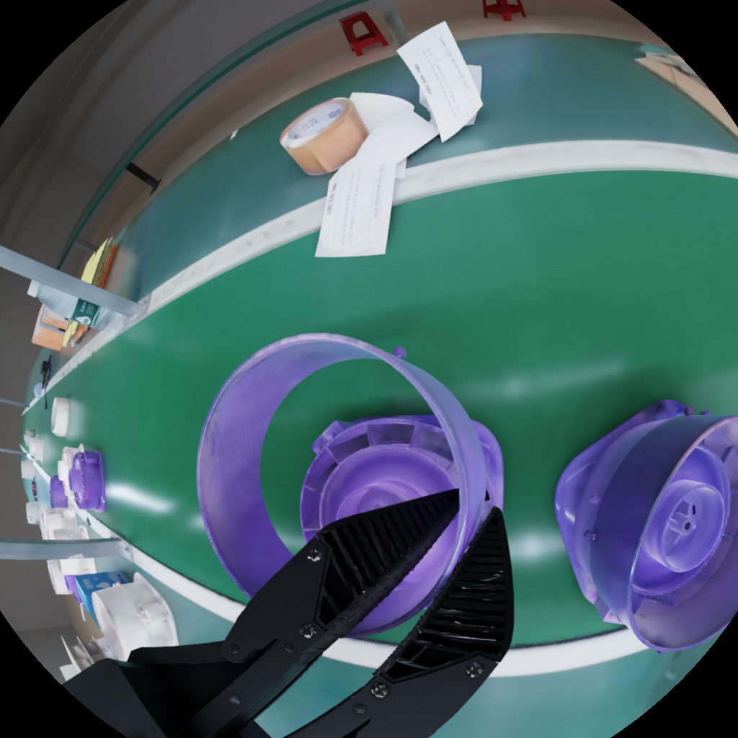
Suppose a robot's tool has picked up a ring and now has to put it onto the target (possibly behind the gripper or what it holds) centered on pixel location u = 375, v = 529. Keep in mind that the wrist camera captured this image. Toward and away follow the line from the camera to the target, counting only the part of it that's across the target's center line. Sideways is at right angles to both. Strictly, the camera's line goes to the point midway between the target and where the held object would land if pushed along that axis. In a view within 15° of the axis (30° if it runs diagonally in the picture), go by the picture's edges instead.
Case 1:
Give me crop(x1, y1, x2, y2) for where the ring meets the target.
crop(210, 260, 580, 630)
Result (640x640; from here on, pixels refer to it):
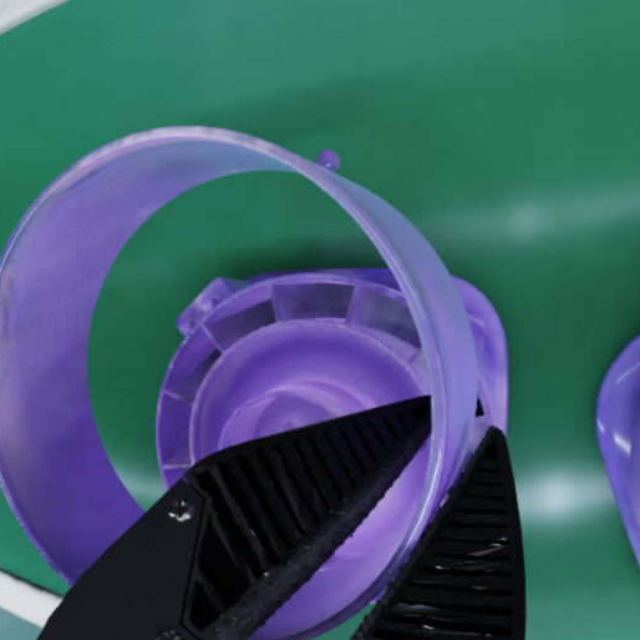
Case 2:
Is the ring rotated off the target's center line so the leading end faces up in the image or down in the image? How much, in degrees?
Up, 0.8°
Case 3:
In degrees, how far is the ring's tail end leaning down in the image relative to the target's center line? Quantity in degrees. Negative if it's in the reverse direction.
0.8
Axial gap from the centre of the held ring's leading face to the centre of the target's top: 16.3 mm
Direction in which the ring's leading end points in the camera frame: [0.38, 0.21, 0.90]
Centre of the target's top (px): [286, 466]
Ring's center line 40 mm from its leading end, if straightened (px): [168, 398]
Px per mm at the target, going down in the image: 3.1
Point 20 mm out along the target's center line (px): [260, 484]
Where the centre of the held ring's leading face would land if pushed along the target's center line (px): [270, 374]
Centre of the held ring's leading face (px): [248, 380]
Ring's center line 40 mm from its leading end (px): [170, 400]
